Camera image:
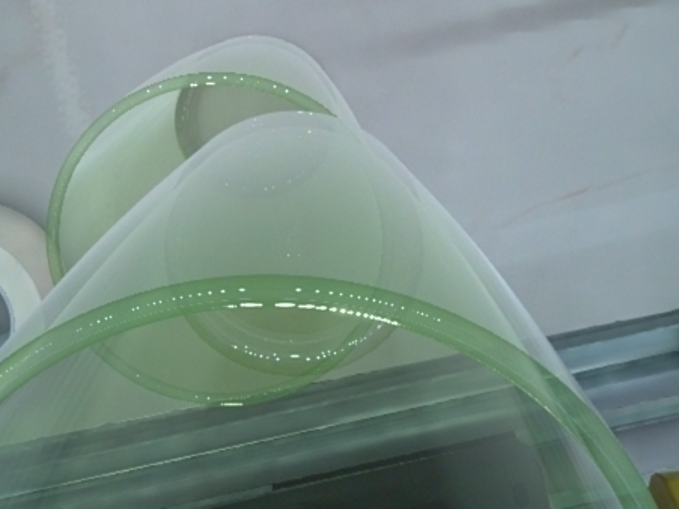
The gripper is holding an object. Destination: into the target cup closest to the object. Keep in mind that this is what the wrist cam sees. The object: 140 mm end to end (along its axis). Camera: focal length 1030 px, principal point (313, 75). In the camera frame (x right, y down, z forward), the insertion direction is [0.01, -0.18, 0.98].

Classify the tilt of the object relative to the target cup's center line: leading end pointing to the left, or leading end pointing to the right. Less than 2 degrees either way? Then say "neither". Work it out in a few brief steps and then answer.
Leading end at (294, 236)
50 mm back along its center line: (290, 322)
If it were straight, that would be at (288, 327)
The difference has a component of 1.7 px to the right
At about 5.42 px/mm, that's 1.7 / 5.42 = 0.3 mm
Its back end leans asin(0.3 / 50) = 0° that way
Answer: neither
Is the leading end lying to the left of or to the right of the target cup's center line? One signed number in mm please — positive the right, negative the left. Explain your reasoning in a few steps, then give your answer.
Leading end at (294, 236), target cup at (219, 245)
Gap along the axis ≈ 4.2 mm
Pushed straight in, it lands at (295, 230)
Its miss has a component of 71.6 px to the right
Scale that way ≈ 4.23 px/mm
Offset = 71.6 / 4.23 = 16.9 mm
Answer: +16.9
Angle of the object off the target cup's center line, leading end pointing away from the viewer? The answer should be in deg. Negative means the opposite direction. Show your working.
Leading end at (294, 236)
50 mm back along its center line: (290, 322)
If it were straight, that would be at (288, 327)
The difference has a component of 6.0 px toward the viewer
At about 5.1 px/mm, that's 6.0 / 5.1 = 1.2 mm
Its back end leans asin(1.2 / 50) = 1° that way, so its leading end points away from the viewer
Answer: +1
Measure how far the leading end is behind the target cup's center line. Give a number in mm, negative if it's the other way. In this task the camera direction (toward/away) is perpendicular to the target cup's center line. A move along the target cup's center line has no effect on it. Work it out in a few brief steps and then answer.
Leading end at (294, 236), target cup at (219, 245)
Gap along the axis ≈ 4.2 mm
Pushed straight in, it lands at (295, 230)
Its miss has a component of 27.8 px toward the viewer
Scale that way ≈ 4.03 px/mm
Offset = 27.8 / 4.03 = 6.9 mm
Answer: -6.9
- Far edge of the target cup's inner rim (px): (194, 395)
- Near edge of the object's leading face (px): (318, 111)
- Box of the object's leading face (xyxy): [166, 110, 423, 358]
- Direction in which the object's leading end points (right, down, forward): [0.00, -0.16, 0.99]
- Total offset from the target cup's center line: 18.3 mm
